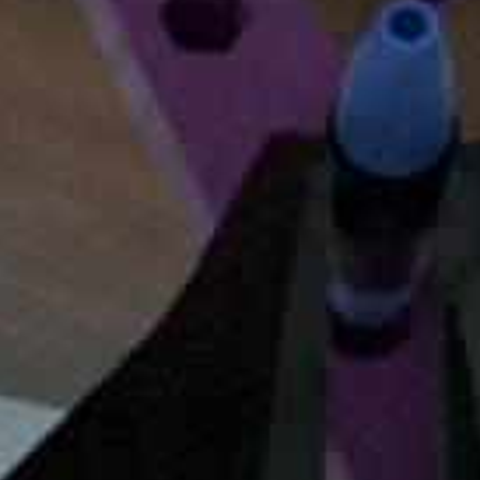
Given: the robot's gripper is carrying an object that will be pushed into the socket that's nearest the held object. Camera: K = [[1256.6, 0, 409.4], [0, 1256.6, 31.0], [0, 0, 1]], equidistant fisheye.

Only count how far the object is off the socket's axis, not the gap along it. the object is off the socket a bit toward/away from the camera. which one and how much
away, 2.0 mm
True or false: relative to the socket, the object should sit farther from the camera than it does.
False
